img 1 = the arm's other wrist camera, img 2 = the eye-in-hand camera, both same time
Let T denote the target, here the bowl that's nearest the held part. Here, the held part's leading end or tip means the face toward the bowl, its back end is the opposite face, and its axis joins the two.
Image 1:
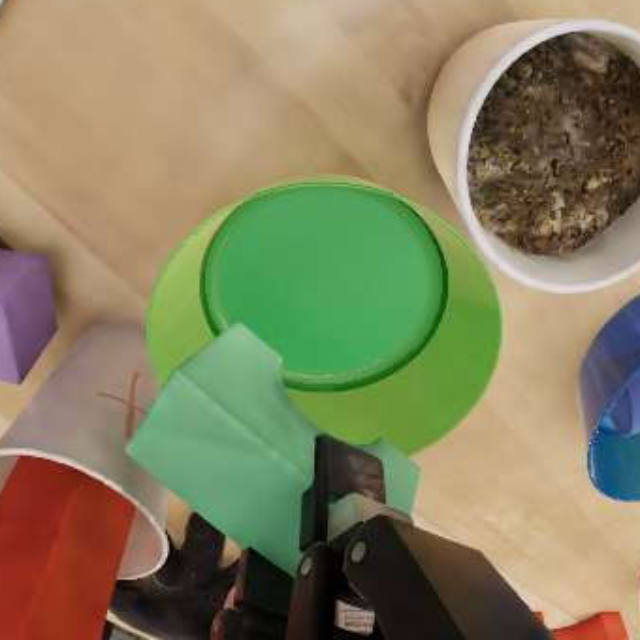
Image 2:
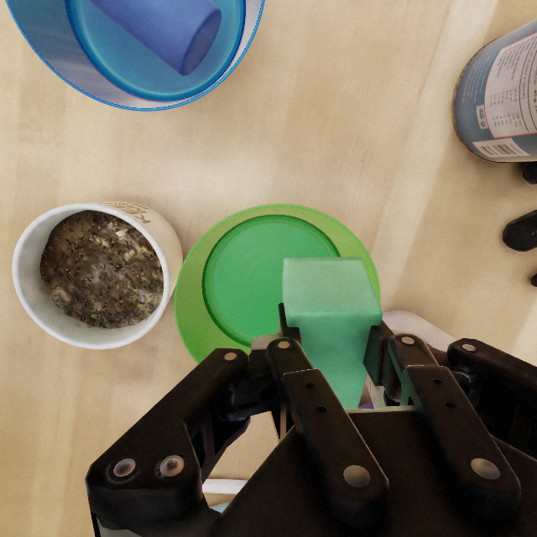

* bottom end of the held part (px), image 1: (299, 431)
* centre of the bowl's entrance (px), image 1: (324, 359)
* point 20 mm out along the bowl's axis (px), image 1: (324, 400)
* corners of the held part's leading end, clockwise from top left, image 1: (239, 318), (424, 468), (353, 526), (187, 394)
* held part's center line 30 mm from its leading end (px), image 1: (265, 485)
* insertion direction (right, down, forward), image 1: [0.01, -0.53, 0.85]
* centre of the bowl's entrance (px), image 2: (278, 308)
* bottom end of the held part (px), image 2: (316, 313)
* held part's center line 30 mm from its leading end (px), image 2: (324, 358)
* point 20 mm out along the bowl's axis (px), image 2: (281, 323)
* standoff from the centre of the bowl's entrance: 16.0 mm
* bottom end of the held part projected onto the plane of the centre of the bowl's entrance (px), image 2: (311, 302)
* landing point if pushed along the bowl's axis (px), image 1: (301, 399)
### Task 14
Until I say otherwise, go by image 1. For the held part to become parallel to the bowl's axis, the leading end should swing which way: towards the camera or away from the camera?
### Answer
towards
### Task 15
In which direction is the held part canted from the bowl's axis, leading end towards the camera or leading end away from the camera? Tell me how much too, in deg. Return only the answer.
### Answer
away, 13°
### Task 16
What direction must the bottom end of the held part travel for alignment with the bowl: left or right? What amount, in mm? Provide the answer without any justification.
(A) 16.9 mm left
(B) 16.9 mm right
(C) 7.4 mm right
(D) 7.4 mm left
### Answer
C
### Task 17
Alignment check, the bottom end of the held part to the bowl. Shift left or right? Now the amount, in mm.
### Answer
right, 7.4 mm
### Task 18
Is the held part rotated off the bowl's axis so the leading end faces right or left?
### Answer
right
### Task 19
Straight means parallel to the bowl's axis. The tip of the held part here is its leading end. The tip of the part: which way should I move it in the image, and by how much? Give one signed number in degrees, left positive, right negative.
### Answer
17°
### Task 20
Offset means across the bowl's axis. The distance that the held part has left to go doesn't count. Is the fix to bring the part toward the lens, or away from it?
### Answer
Toward the lens, 17.6 mm.
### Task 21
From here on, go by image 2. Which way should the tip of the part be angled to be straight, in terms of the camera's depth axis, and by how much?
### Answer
Away from the camera, 20°
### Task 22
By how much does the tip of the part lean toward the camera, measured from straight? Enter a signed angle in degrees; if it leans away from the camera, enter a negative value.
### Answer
20°
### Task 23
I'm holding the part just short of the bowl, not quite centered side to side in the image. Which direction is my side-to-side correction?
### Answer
Leftward.
